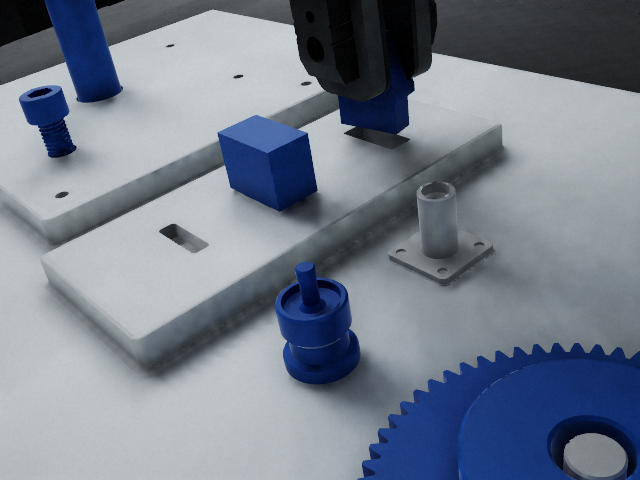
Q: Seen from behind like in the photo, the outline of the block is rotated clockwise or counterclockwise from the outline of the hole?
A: counterclockwise

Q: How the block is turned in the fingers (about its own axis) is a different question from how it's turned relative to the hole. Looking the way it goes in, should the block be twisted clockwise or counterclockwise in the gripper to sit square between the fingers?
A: It should be twisted clockwise in the gripper.

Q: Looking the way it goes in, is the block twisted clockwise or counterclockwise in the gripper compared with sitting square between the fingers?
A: It's twisted counterclockwise in the gripper.
